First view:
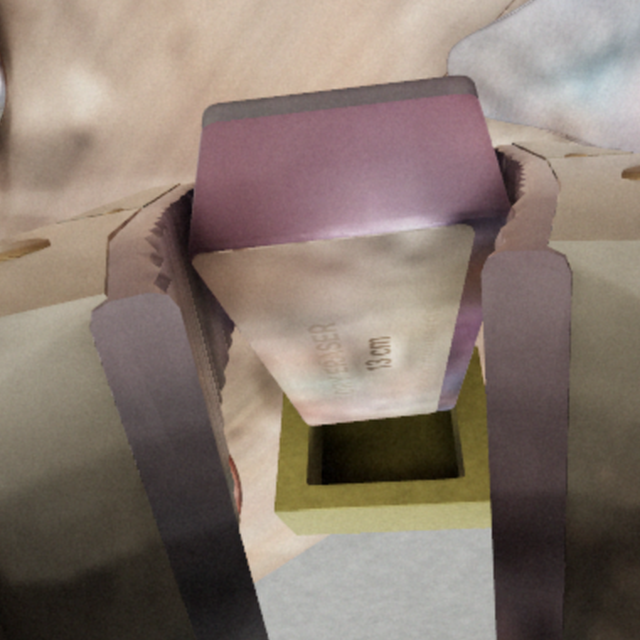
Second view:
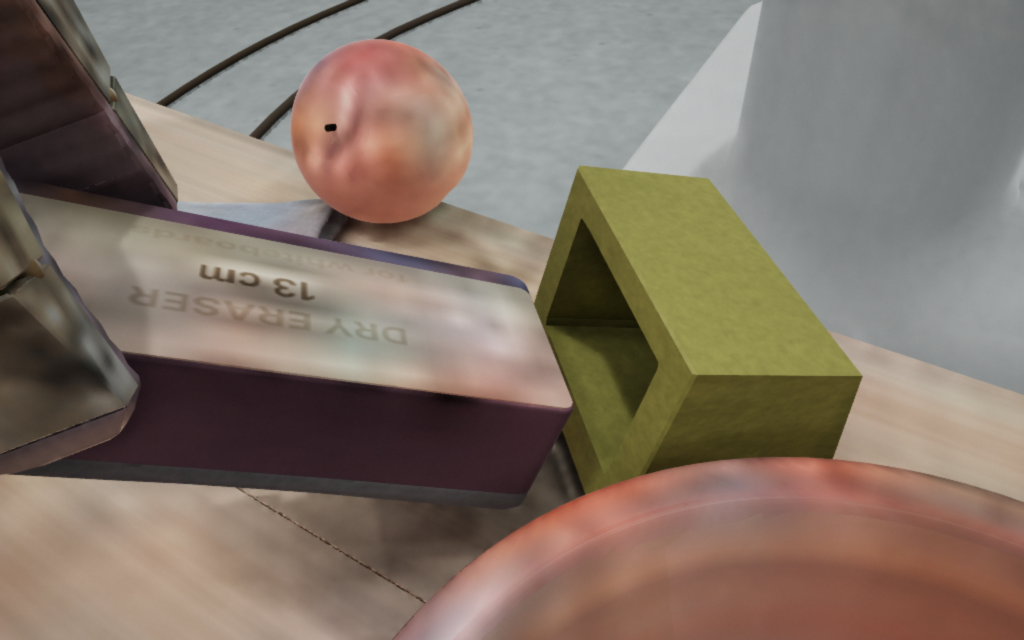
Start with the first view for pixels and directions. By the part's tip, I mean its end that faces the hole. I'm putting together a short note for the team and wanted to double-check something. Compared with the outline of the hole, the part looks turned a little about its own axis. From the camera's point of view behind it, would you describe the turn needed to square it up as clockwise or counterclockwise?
Clockwise
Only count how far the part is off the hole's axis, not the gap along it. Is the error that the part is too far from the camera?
Yes
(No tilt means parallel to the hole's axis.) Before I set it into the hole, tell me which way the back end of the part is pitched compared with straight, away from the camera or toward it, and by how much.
Toward the camera by 8°
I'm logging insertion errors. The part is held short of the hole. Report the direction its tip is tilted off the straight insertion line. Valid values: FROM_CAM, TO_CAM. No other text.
FROM_CAM
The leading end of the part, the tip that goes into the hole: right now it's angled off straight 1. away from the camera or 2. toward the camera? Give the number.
1
